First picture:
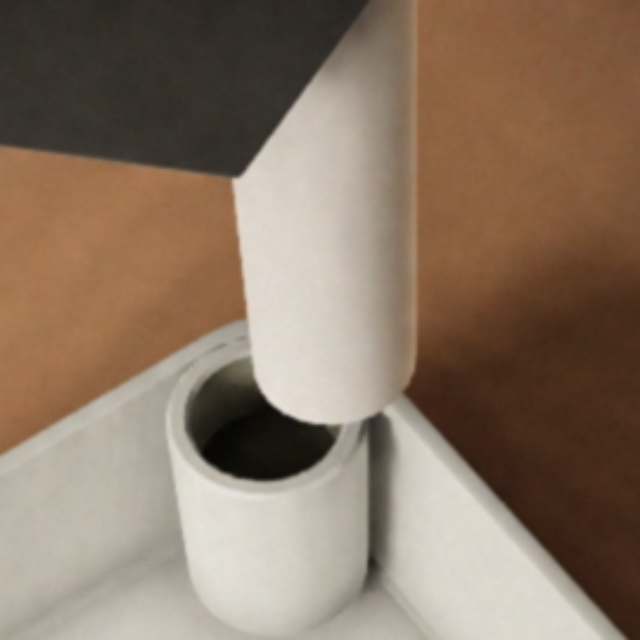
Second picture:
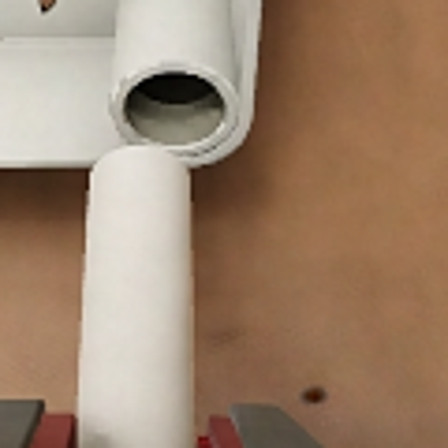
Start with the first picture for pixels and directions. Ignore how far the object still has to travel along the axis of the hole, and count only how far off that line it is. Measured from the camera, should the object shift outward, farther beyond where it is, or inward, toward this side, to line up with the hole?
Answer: Outward
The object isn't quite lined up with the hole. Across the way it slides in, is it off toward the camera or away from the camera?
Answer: toward
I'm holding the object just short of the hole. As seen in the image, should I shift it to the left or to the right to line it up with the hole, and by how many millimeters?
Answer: To the left, 5.5 mm
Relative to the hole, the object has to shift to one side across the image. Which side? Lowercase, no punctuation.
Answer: left
